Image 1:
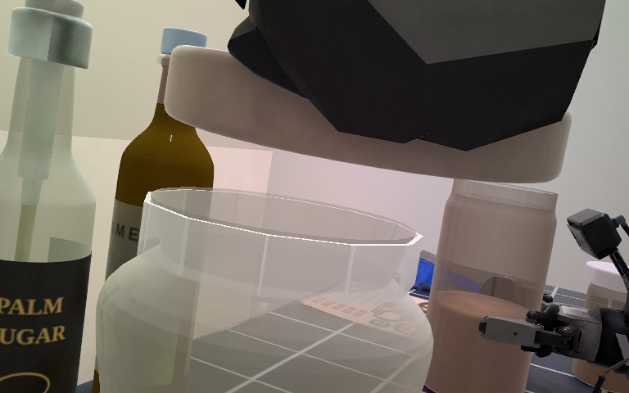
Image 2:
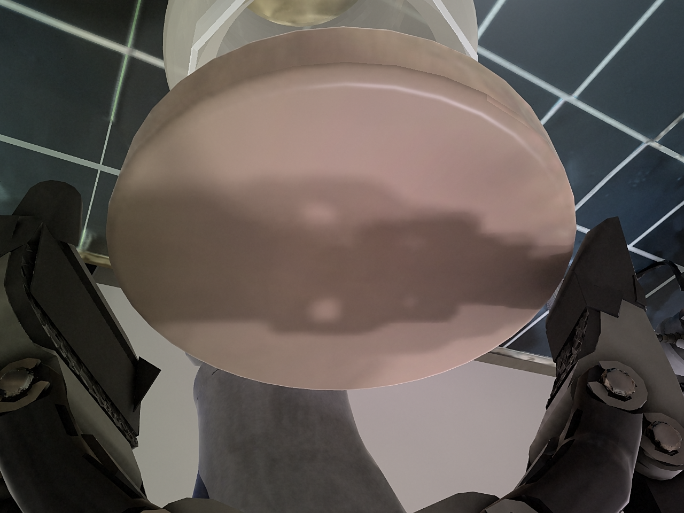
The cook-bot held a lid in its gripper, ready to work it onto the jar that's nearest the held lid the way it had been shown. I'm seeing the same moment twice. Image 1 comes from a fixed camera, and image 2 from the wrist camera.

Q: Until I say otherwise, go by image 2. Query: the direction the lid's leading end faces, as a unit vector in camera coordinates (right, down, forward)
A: [-0.03, -0.73, 0.68]
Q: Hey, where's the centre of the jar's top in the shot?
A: (334, 124)
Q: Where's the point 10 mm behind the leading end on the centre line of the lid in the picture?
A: (342, 260)
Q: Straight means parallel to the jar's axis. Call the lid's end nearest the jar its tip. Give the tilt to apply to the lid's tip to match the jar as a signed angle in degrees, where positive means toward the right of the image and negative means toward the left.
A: -5°
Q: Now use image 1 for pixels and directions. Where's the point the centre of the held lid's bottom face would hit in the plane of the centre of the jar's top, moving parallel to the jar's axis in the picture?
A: (345, 222)
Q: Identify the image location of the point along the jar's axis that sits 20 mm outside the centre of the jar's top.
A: (295, 142)
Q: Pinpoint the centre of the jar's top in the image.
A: (284, 213)
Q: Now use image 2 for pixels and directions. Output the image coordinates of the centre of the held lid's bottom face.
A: (341, 232)
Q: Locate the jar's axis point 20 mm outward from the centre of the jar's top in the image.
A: (343, 170)
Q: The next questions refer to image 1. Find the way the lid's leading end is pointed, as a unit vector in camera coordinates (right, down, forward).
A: [-0.16, 0.97, 0.19]
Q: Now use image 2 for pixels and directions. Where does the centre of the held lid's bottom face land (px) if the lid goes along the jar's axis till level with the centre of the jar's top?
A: (332, 177)
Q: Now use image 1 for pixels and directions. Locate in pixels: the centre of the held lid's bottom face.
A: (358, 141)
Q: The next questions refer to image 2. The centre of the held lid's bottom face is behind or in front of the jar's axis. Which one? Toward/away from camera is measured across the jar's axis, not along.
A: behind
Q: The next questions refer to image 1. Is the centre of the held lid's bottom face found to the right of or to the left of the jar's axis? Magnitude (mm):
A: 17.4 mm right
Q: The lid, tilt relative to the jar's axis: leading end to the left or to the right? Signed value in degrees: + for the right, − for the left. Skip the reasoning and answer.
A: -1
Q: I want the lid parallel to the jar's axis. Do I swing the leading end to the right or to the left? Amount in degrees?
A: 1 deg right
